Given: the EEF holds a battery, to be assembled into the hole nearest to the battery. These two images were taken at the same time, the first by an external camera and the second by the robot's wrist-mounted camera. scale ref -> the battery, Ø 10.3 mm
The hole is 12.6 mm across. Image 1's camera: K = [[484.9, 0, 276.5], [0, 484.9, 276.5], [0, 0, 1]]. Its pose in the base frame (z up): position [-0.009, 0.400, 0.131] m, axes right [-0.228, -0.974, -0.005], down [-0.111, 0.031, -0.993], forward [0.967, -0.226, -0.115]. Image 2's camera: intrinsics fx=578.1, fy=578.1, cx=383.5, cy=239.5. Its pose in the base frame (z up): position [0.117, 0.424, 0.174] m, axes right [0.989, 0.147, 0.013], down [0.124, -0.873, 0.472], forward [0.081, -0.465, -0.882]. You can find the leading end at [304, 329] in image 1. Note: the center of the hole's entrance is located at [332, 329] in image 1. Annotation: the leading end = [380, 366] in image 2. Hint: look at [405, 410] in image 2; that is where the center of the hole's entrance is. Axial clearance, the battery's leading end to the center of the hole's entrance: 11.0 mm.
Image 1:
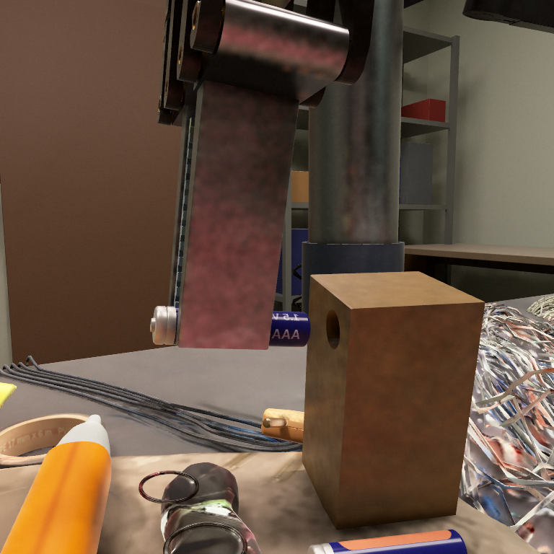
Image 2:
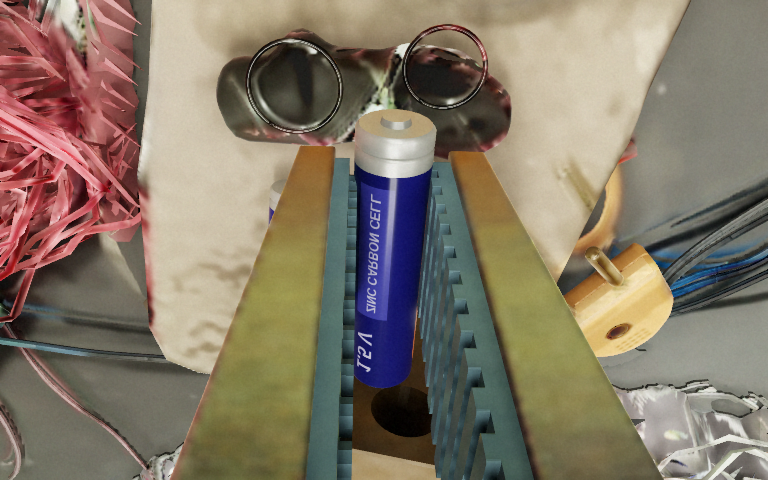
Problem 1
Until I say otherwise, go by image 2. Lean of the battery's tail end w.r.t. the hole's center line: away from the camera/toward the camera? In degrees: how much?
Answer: toward, 7 degrees

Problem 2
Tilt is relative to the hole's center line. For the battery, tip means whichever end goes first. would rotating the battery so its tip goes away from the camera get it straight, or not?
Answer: no

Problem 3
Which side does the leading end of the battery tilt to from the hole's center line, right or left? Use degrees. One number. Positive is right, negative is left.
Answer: +4

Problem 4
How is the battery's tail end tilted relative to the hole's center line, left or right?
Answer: left

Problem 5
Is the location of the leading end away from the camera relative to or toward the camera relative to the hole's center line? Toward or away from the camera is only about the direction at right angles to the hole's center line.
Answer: toward

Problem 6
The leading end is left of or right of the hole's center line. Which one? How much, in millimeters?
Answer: left, 5.7 mm

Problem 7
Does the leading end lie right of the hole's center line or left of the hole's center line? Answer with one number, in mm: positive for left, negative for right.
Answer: +5.7
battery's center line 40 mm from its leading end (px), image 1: [167, 325]
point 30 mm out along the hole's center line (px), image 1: [238, 334]
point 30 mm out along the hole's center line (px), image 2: [436, 268]
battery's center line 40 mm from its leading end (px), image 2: [394, 148]
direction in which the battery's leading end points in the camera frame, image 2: [-0.05, 0.83, 0.56]
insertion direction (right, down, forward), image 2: [-0.14, 0.87, 0.47]
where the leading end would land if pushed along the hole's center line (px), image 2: [372, 414]
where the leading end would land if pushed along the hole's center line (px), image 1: [339, 327]
